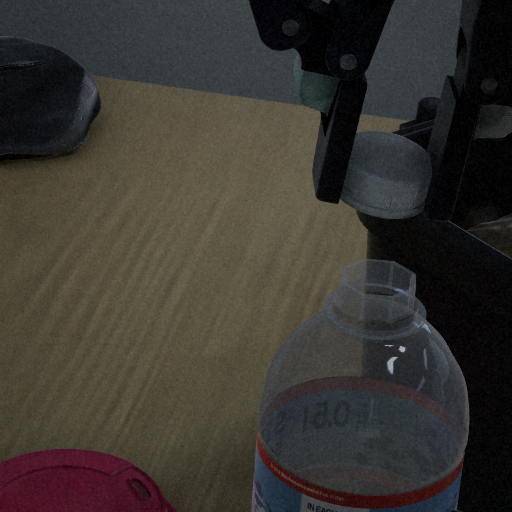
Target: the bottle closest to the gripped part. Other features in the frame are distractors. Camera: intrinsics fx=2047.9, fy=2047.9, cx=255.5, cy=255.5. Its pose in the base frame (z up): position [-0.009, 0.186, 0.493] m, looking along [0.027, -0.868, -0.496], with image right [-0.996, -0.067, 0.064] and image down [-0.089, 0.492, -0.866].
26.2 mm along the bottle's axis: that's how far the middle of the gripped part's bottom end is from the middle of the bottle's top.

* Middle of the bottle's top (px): [378, 278]
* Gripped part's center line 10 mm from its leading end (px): [386, 162]
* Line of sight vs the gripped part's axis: 59.0 deg
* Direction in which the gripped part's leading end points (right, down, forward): [-0.20, 0.81, 0.55]
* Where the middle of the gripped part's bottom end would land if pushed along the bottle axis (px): [370, 269]
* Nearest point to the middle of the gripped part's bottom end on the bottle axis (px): [386, 199]
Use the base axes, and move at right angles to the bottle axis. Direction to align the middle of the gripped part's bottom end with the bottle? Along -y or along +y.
+y
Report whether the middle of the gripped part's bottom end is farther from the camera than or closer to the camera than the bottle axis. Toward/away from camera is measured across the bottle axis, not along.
Farther
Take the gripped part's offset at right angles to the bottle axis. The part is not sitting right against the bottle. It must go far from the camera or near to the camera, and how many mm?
Near to the camera, by 4.8 mm.
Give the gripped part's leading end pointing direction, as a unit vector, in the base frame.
[0.14, -0.07, -0.99]
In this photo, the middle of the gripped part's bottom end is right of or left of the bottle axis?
Left
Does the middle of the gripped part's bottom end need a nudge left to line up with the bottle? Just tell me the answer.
No
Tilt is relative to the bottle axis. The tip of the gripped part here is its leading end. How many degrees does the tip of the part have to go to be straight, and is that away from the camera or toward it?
3.8°, toward the camera
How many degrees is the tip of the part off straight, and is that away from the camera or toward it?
3.8°, away from the camera
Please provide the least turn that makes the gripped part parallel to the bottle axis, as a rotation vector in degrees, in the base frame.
[4, 8, 0]
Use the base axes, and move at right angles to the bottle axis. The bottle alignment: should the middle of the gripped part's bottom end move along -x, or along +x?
-x
